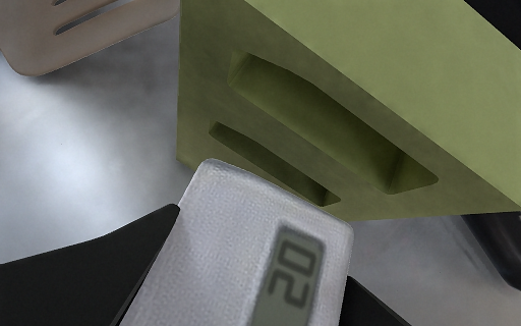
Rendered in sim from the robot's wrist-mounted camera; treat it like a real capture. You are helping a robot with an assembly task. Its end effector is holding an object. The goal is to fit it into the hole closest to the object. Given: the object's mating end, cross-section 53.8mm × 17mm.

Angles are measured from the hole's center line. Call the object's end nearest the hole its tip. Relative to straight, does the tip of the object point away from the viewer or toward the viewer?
away
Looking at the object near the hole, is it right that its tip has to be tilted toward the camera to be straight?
Yes
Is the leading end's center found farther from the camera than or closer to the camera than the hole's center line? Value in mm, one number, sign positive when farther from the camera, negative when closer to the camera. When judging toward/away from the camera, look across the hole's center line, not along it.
-7.0
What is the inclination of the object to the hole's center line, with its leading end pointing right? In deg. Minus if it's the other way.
-7.2
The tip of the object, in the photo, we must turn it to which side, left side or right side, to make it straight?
right
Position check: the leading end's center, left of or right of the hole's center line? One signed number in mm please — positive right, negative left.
6.5
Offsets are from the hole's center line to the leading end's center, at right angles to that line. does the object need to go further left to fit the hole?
yes
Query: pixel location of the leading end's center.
[279, 196]
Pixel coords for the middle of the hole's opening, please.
[273, 166]
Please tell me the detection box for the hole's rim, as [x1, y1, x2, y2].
[208, 119, 338, 206]
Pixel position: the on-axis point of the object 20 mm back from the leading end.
[258, 257]
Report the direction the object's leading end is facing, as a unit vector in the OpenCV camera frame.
[0.34, -0.83, 0.45]
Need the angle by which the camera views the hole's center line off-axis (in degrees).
67.1
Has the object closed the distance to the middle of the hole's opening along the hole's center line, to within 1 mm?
No
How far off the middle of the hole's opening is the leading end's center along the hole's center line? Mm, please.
11.3 mm
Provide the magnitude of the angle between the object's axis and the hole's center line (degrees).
8.3
